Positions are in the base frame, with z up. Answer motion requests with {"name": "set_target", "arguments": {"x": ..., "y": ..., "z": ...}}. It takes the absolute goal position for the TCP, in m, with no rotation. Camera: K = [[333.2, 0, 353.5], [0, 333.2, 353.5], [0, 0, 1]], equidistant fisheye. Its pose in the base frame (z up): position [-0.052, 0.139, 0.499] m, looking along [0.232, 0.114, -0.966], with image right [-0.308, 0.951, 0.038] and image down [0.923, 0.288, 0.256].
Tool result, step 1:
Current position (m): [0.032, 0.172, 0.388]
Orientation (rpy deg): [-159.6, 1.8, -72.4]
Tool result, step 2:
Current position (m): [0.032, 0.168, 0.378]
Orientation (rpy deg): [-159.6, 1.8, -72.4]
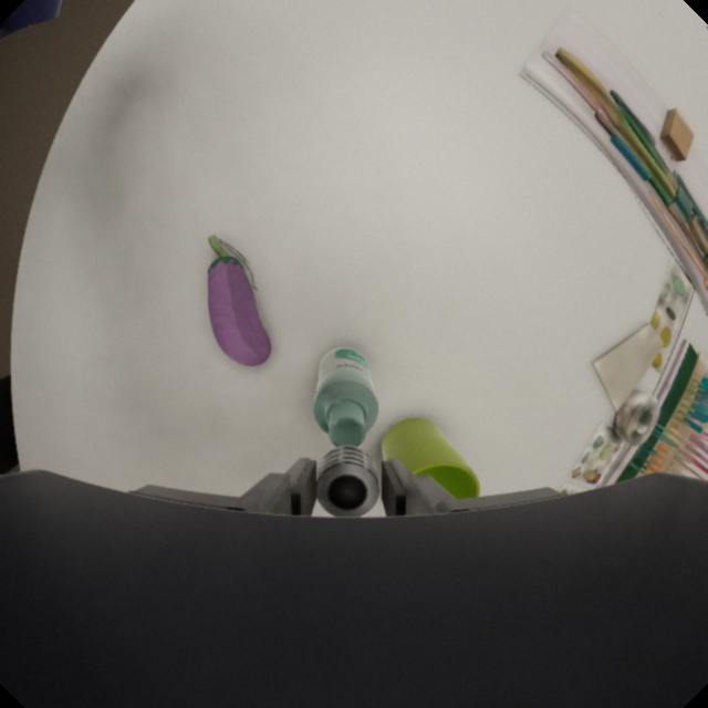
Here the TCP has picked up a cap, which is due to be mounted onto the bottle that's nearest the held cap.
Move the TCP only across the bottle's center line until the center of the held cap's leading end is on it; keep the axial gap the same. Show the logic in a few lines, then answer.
Now at [0.032, 0.168, 0.378]
Move by [-0.005, -0.001, 0.000]
x: 0.032 - 0.005 = 0.027
y: 0.168 - 0.001 = 0.167
z: 0.378 + 0.000 = 0.378
Final answer: {"name": "set_target", "arguments": {"x": 0.027, "y": 0.167, "z": 0.378}}

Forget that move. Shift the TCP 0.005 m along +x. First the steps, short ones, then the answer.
Now at [0.032, 0.168, 0.378]
Move by [0.005, 0.000, 0.000]
x: 0.032 + 0.005 = 0.037
y: 0.168 + 0.000 = 0.168
z: 0.378 + 0.000 = 0.378
Final answer: {"name": "set_target", "arguments": {"x": 0.037, "y": 0.168, "z": 0.378}}

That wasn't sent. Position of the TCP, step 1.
[0.032, 0.172, 0.388]

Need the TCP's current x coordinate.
0.032
